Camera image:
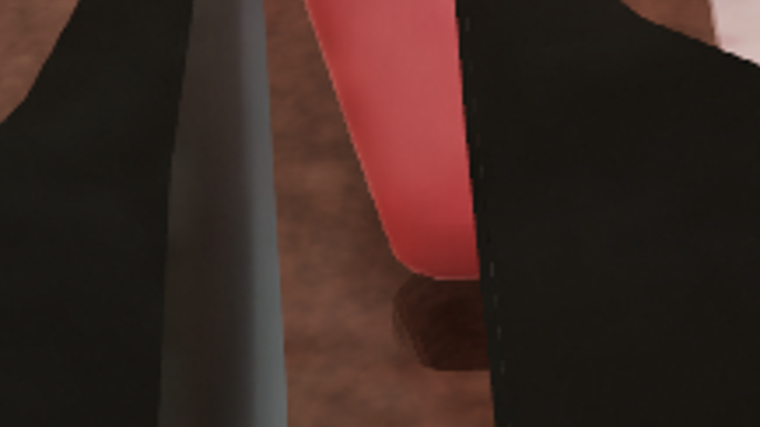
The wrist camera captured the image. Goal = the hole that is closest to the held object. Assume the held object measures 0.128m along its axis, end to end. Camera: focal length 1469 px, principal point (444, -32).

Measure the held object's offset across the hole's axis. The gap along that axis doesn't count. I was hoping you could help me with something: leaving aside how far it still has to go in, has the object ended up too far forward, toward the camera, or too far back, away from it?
back

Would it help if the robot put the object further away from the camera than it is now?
No

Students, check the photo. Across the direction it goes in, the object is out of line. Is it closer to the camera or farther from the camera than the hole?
Farther
